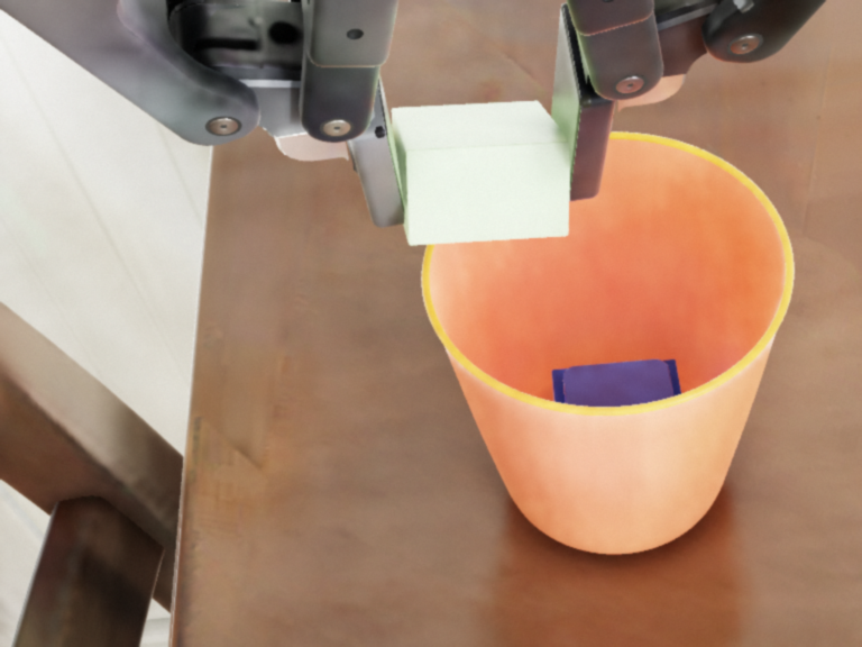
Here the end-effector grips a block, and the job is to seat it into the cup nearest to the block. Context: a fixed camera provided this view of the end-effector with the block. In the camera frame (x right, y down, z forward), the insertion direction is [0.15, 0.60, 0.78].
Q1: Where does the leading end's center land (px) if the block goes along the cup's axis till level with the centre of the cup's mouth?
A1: (483, 253)
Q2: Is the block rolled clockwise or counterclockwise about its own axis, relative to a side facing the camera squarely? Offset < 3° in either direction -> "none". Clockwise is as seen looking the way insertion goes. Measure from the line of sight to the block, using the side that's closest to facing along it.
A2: Counterclockwise
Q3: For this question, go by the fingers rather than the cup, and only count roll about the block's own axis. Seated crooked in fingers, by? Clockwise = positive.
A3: -4°
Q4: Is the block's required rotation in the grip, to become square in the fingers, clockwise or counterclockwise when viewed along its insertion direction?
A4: Clockwise
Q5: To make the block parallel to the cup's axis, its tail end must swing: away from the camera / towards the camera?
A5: Towards
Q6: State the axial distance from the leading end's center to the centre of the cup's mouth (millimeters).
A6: 12.4 mm
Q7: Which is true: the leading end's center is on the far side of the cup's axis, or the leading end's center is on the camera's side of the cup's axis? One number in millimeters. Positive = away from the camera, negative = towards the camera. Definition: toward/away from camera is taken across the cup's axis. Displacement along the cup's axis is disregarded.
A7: 5.8
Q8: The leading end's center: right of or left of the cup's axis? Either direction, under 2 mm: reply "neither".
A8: Left
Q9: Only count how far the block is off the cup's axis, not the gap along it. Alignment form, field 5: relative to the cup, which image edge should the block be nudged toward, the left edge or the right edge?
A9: Right edge
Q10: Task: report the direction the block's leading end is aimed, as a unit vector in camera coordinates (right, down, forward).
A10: [0.02, 0.91, 0.42]
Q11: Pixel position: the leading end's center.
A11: (477, 214)
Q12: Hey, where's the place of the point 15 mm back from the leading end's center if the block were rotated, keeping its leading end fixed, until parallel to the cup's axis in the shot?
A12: (468, 162)
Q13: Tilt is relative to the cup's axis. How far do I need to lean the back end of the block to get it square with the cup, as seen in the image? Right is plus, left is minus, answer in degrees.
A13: -7°
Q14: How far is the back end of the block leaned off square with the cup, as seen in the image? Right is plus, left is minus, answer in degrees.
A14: 7°
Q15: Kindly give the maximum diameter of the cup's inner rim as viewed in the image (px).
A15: 356 px
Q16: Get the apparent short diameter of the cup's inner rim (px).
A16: 270 px
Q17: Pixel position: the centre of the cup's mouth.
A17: (603, 260)
